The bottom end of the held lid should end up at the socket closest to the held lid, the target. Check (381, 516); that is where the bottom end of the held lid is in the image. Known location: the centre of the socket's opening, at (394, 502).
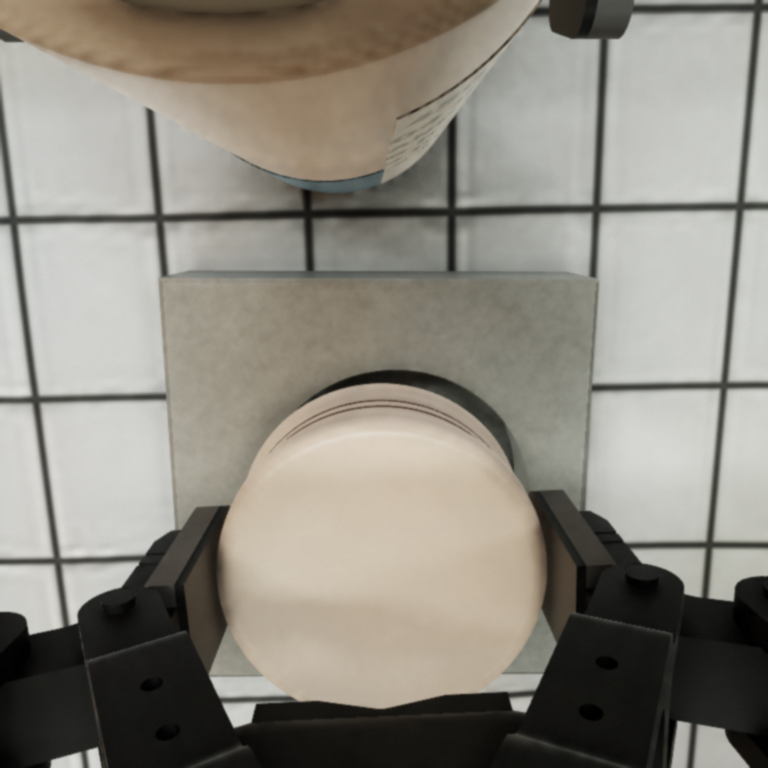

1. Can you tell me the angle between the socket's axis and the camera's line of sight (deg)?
23
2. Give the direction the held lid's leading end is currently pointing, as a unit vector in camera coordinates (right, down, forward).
[-0.01, -0.23, 0.97]
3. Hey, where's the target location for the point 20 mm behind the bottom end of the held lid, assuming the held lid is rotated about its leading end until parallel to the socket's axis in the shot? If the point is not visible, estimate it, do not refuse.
(382, 556)
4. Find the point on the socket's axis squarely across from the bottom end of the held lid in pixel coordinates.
(395, 514)
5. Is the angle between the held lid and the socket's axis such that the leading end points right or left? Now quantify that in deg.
1° right
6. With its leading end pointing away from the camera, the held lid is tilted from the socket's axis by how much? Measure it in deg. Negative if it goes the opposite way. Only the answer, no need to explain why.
-1
